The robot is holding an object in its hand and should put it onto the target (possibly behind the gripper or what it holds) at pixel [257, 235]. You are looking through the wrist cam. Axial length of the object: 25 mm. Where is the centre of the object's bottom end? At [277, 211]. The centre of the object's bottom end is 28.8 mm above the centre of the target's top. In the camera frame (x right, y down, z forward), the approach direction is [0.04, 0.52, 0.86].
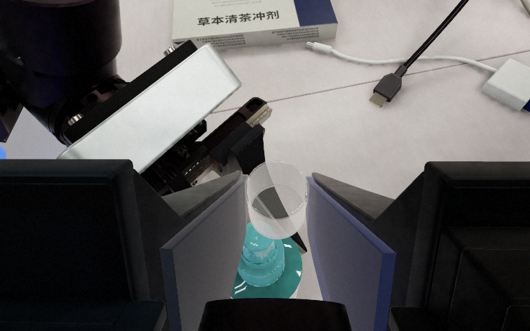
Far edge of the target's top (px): [255, 219]
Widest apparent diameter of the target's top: 33 px
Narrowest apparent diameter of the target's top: 31 px
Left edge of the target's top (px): [240, 236]
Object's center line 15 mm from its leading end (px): [277, 198]
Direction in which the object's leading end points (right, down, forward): [0.03, 0.40, 0.91]
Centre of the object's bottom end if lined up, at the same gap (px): [252, 208]
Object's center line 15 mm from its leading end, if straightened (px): [276, 193]
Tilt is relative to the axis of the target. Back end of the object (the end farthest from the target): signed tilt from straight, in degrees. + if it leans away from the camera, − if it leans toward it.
-7°
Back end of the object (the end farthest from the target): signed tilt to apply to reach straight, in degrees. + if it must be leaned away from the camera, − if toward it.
7°
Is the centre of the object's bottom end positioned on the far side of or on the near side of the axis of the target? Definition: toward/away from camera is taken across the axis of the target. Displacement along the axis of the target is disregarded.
Near side
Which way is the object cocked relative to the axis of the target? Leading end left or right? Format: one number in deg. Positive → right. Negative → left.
+1
